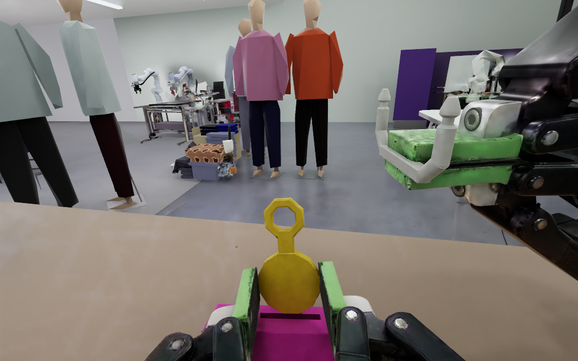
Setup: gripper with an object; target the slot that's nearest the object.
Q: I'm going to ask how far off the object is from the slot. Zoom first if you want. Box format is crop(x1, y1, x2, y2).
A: crop(190, 141, 410, 361)
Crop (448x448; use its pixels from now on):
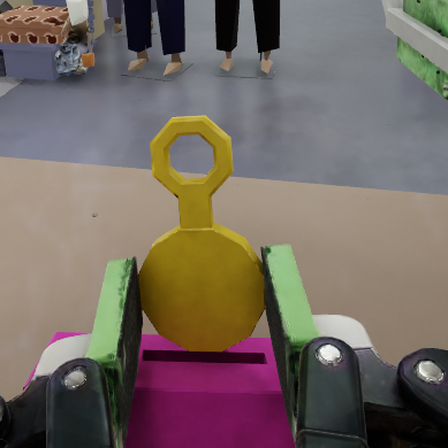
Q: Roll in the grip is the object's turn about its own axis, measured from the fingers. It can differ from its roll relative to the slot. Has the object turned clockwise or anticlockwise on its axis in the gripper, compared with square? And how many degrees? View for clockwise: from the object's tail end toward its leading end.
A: clockwise, 10°
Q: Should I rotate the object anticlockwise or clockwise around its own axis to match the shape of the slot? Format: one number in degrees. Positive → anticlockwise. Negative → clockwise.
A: 11
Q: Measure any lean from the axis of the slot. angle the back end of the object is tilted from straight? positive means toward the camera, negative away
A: +6°
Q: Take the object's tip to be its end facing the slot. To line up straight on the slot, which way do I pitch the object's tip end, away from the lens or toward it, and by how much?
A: Toward the lens, 6°
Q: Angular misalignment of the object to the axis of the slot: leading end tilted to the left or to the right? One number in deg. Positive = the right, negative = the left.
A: 7
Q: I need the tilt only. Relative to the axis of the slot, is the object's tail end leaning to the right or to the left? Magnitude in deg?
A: left, 7°
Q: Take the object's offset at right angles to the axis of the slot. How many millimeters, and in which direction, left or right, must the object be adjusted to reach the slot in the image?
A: 1 mm, left
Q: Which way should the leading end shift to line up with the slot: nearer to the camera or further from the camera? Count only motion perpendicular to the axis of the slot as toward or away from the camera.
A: further
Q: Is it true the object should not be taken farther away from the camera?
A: No
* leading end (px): [207, 346]
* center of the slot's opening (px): [203, 356]
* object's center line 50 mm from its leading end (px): [193, 177]
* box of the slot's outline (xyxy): [140, 349, 267, 364]
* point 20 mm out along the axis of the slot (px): [206, 288]
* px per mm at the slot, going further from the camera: 1.7
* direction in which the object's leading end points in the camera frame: [0.08, 0.99, 0.06]
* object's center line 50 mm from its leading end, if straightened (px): [213, 173]
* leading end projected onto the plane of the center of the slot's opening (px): [206, 360]
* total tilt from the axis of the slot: 9°
